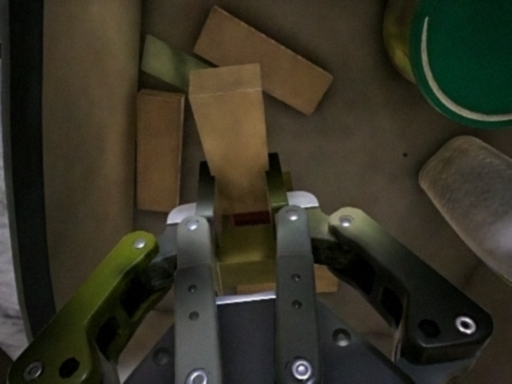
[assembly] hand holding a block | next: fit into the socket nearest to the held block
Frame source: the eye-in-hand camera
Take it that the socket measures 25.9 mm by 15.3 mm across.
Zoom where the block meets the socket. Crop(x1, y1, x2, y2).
crop(130, 50, 340, 260)
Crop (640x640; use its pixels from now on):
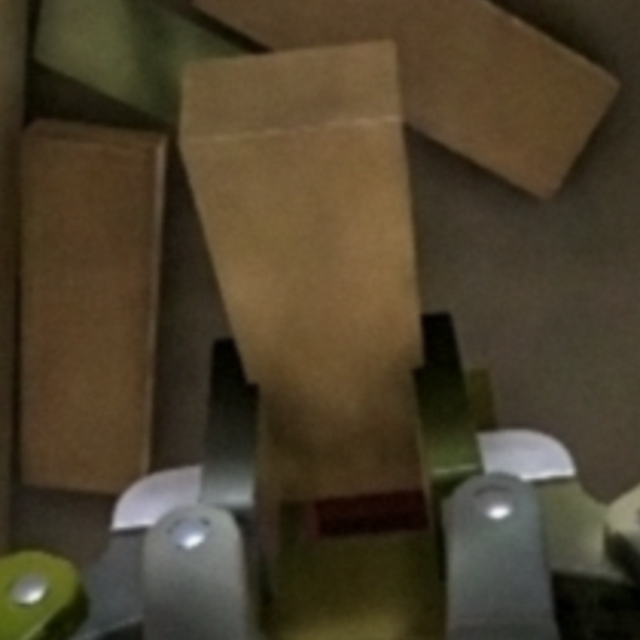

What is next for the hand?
Tilt the block's back end 7° towards the camera, pivoting on its leading end. Move the block 3.9 mm right and 5.2 mm towards the camera. Then guide it straight in.

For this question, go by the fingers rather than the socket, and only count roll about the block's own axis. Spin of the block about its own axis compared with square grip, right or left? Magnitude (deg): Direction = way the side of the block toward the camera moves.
1° left

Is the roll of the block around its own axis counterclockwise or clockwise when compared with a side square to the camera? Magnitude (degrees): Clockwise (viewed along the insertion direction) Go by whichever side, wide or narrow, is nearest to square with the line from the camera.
6° clockwise
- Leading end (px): (356, 459)
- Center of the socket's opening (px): (383, 490)
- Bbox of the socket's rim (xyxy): [304, 443, 465, 538]
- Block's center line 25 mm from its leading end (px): (339, 365)
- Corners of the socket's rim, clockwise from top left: (304, 456), (455, 443), (465, 525), (307, 538)
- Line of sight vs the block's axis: 35°
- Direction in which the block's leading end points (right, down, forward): [0.08, 0.58, 0.81]
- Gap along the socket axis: 1.9 mm
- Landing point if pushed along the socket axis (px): (356, 465)
